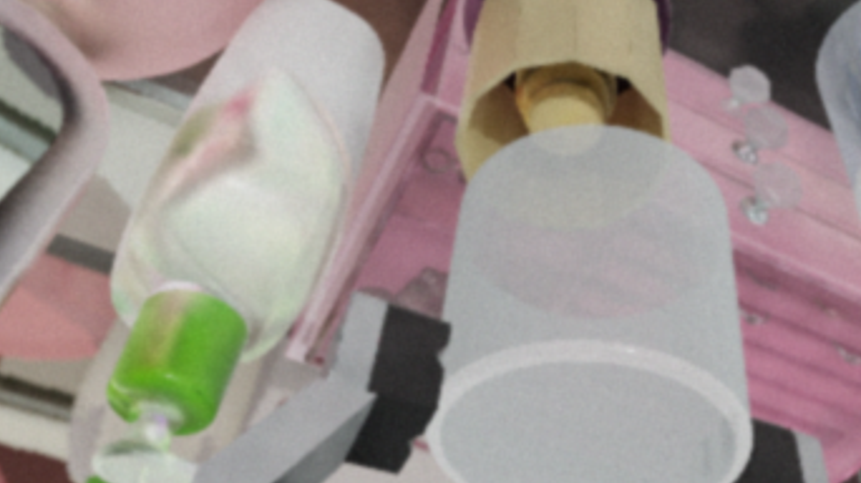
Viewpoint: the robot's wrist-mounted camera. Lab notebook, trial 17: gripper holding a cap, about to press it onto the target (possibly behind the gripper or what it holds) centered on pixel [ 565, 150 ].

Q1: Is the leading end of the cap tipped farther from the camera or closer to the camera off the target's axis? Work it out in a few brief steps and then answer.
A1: If it were straight, the cap would be seen about 42° from end-on
It's seen about 44° from end-on
Its rear end leans 44 - 42 = 2° farther from the camera, so its leading end points closer to the camera
Answer: Closer
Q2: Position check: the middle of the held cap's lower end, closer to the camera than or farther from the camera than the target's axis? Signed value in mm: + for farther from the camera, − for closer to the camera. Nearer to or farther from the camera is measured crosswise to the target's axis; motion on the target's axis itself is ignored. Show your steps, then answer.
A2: Leading end at [593, 231], target at [565, 150]
Gap along the axis ≈ 20.3 mm
Pushed straight on, it lands at [592, 163]
Its miss has a component of 12.2 px farther from the camera
Scale that way ≈ 4.06 px/mm
Offset = 12.2 / 4.06 = 3.0 mm
Answer: 3.0
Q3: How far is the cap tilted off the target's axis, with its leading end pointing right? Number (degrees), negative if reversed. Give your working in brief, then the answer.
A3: Leading end at [593, 231]
30 mm back along its center line: [587, 363]
If it were straight, that would be at [593, 357]
The difference has a component of 6.4 px left
At about 6.31 px/mm, that's 6.4 / 6.31 = 1.0 mm
Its rear end leans asin(1.0 / 30) = 2° that way, so its leading end points right
Answer: 2
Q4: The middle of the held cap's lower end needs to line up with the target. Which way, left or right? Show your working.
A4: Leading end at [593, 231], target at [565, 150]
Gap along the axis ≈ 20.3 mm
Pushed straight on, it lands at [592, 163]
Its miss has a component of 27.7 px right
Scale that way ≈ 5.05 px/mm
Offset = 27.7 / 5.05 = 5.5 mm
Answer: Left
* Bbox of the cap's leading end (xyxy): [459, 124, 728, 316]
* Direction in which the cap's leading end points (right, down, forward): [0.05, -0.72, 0.69]
